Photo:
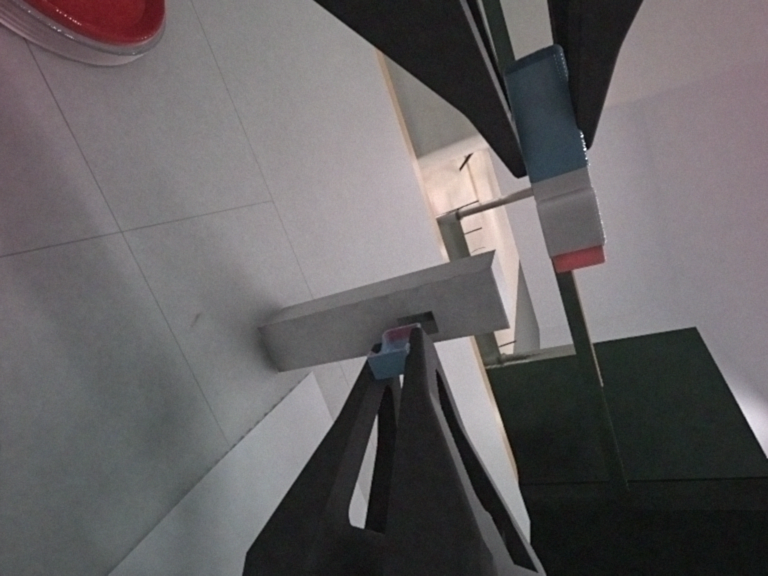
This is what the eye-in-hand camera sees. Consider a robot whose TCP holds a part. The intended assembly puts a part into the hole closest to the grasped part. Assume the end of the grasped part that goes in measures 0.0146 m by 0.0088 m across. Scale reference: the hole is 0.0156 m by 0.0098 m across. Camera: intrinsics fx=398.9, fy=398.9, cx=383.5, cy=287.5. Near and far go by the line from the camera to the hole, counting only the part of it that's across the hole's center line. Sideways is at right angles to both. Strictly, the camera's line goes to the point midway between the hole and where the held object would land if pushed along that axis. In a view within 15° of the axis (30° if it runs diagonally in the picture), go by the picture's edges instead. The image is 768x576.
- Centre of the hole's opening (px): (417, 325)
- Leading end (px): (406, 336)
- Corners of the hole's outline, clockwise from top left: (396, 318), (431, 310), (439, 332), (404, 339)
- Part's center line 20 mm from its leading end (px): (392, 361)
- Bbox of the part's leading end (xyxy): [385, 322, 428, 350]
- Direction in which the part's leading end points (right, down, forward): [0.28, -0.30, 0.91]
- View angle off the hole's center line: 30 deg
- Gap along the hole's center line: 11.4 mm
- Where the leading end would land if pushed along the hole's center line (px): (413, 323)

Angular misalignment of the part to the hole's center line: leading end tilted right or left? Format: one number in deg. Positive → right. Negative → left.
-1

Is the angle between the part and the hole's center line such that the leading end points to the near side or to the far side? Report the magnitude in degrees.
Far side, 4 deg

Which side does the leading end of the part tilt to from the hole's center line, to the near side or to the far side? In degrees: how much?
Far side, 4 deg

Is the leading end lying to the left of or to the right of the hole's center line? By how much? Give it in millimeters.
Left, 1.7 mm

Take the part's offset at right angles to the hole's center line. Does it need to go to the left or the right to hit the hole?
right
